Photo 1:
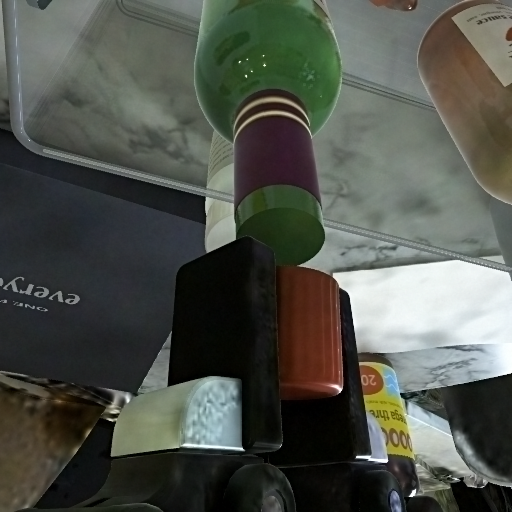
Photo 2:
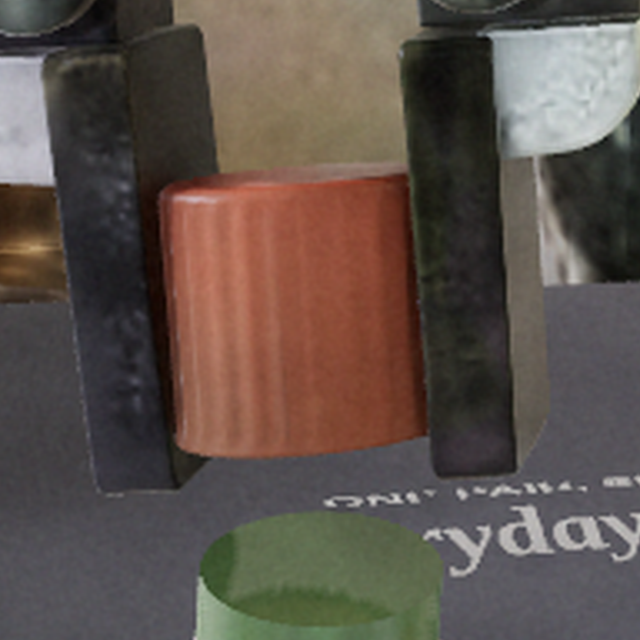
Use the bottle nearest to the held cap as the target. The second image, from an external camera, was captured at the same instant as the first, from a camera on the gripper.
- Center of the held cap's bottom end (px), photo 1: (282, 287)
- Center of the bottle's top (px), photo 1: (280, 240)
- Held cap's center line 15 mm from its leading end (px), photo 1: (281, 357)
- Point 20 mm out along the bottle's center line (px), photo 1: (285, 313)
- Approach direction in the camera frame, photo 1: [-0.02, -0.75, 0.66]
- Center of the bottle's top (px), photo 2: (323, 565)
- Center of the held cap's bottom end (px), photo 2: (321, 429)
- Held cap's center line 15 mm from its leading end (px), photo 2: (308, 254)
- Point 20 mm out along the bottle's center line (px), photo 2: (335, 352)
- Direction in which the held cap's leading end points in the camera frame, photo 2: [0.05, 1.00, 0.09]
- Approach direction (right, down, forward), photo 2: [-0.12, 0.94, 0.30]
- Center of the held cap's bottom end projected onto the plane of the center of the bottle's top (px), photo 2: (314, 558)
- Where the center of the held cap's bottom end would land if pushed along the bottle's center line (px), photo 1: (279, 245)
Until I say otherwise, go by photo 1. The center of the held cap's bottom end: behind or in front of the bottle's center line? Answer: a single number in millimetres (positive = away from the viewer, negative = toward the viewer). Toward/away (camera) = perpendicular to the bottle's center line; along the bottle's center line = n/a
1.5
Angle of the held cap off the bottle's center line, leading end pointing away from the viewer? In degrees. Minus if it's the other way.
-16
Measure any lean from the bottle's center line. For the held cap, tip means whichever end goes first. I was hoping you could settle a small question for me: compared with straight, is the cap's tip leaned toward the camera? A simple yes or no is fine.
Yes
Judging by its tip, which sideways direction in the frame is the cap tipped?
Right
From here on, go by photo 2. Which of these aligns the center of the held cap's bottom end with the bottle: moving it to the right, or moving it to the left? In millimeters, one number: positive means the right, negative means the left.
0.8
